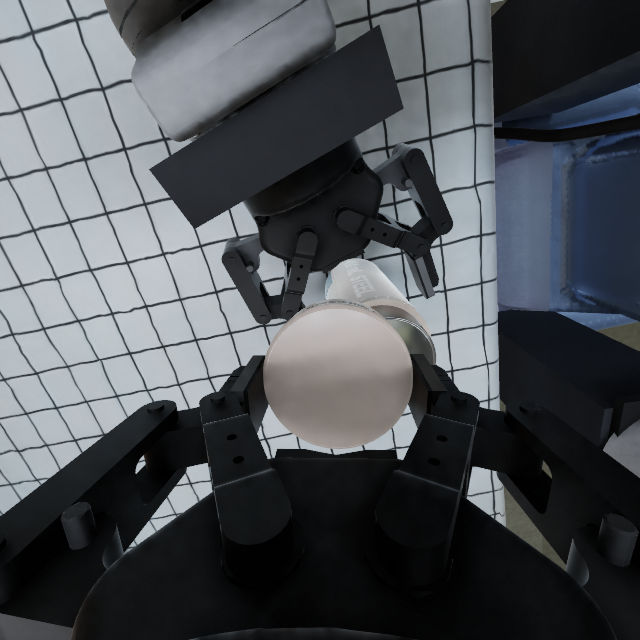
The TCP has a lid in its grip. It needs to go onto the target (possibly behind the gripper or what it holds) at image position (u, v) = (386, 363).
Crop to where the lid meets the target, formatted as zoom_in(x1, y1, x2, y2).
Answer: zoom_in(80, 130, 470, 520)
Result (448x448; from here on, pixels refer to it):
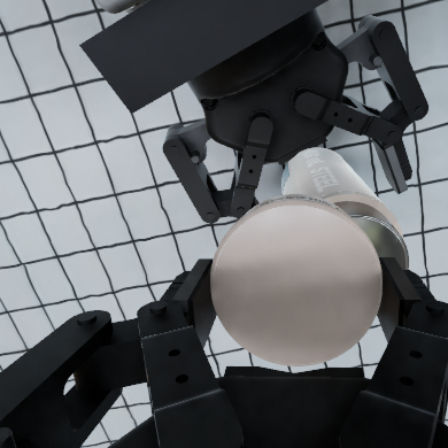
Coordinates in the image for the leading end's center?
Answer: (295, 266)
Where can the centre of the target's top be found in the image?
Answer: (351, 268)
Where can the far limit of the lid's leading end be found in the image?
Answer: (314, 334)
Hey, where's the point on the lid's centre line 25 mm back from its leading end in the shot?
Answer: (295, 284)
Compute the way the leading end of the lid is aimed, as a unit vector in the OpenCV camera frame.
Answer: [0.06, -0.14, 0.99]
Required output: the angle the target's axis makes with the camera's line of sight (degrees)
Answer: 30 deg
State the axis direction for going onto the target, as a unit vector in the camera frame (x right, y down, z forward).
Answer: [0.00, -0.34, 0.94]
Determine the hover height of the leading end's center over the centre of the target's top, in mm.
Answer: 15.7 mm
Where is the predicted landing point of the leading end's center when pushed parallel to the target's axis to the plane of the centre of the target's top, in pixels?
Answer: (294, 251)
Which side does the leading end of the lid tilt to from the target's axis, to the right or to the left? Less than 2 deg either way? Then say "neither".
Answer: neither
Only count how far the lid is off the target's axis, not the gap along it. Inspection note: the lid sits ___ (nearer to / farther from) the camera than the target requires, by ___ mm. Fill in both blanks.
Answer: Nearer to, 16.3 mm
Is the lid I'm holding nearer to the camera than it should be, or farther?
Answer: It's nearer than it should be.
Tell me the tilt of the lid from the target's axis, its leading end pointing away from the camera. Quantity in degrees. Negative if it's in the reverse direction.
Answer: 12
